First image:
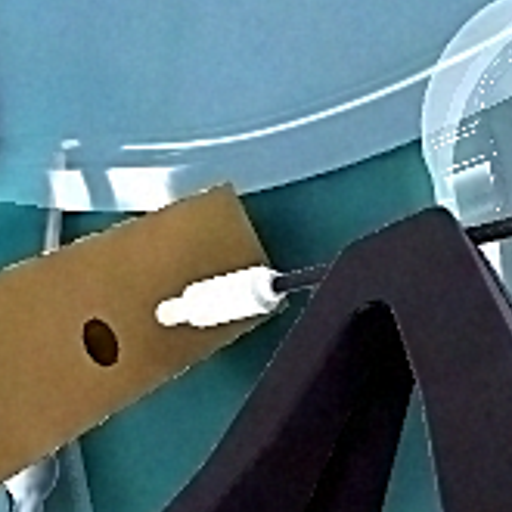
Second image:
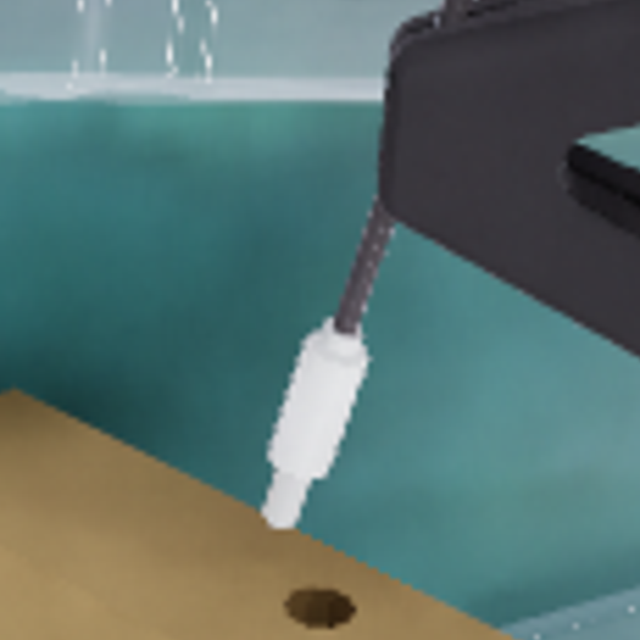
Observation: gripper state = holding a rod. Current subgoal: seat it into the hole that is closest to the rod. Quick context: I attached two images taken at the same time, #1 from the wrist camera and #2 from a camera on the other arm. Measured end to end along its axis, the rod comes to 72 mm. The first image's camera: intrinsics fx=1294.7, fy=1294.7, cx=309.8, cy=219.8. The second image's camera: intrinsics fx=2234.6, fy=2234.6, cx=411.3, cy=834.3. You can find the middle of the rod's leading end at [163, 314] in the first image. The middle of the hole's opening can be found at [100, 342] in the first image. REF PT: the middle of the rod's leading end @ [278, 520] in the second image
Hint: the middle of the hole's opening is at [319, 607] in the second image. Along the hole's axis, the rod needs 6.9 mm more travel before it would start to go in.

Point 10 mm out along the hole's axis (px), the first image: [156, 317]
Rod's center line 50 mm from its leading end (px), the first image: [472, 236]
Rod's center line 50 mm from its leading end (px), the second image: [452, 16]
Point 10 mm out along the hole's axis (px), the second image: [328, 517]
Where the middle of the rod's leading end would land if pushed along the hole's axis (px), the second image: [273, 581]
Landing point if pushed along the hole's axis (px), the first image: [126, 331]

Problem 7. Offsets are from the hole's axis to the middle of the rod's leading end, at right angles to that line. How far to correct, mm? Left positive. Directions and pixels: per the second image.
-5 mm

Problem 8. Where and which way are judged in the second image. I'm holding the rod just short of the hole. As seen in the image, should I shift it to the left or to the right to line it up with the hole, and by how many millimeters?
To the right, 5 mm

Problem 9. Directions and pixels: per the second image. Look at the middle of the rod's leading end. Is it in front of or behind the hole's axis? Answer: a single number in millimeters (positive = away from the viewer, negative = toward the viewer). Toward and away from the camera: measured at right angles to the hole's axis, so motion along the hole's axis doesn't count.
+4

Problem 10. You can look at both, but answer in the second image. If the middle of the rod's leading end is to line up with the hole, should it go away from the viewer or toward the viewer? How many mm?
Toward, 4 mm

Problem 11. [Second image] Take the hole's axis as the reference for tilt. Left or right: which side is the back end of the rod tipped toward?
Right

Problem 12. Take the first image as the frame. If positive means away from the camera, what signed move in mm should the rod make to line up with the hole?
-6 mm

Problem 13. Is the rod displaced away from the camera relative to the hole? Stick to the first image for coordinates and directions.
Yes
